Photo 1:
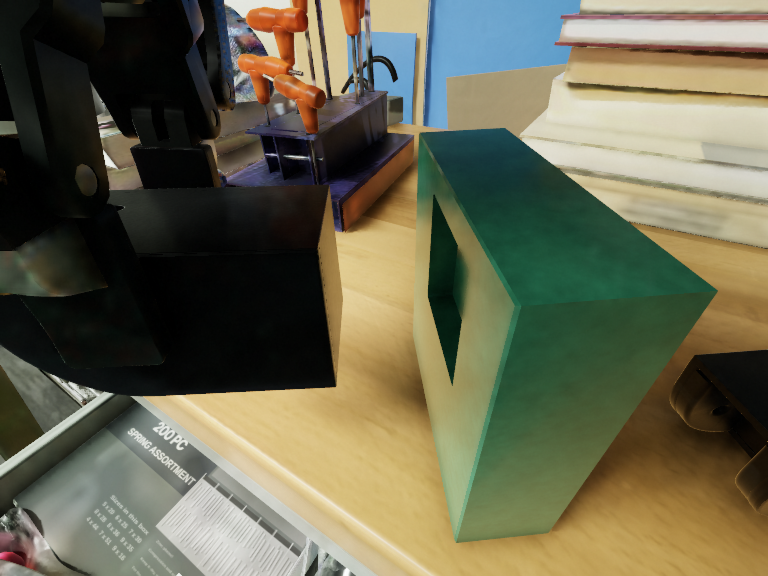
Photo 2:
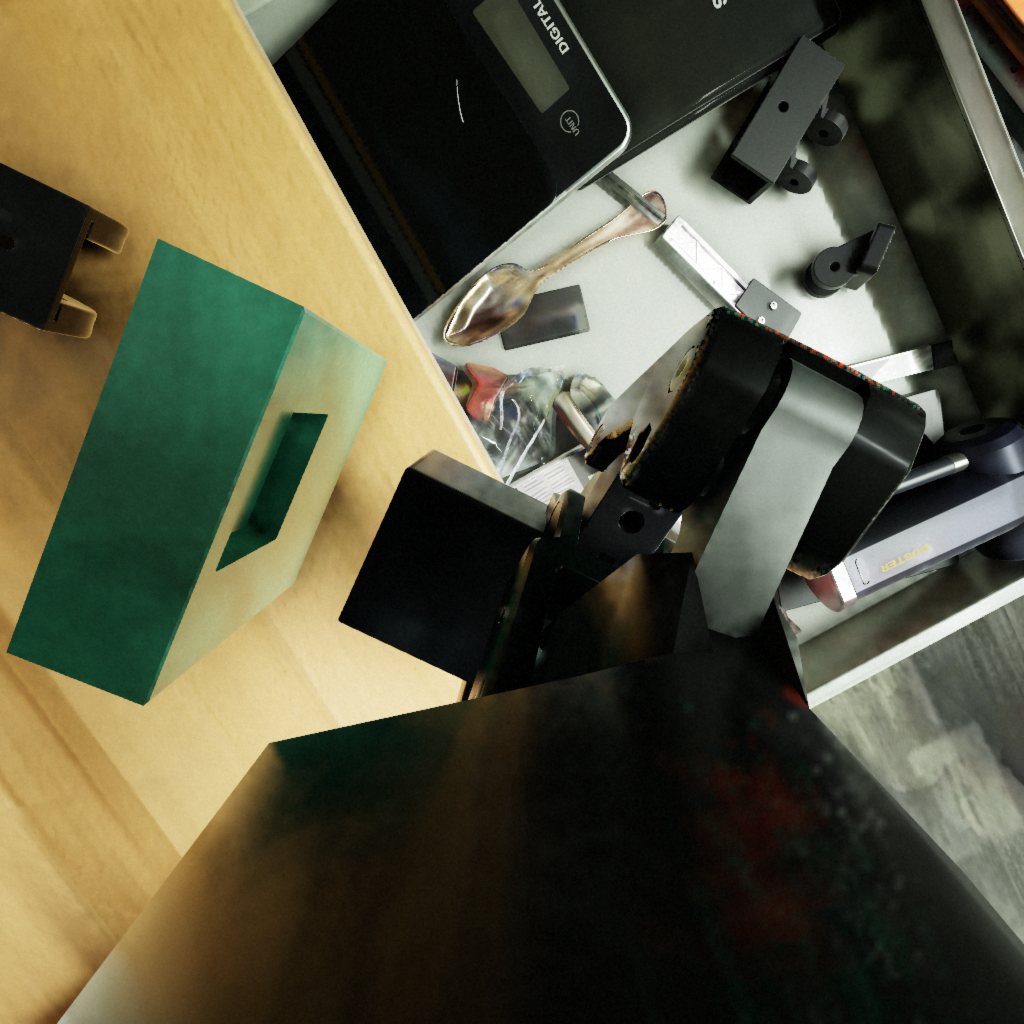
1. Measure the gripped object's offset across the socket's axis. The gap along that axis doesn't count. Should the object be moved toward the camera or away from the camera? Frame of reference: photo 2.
away from the camera
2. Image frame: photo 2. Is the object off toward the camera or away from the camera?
toward the camera
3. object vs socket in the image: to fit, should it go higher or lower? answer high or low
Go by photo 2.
low
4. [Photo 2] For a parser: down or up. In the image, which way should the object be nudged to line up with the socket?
down
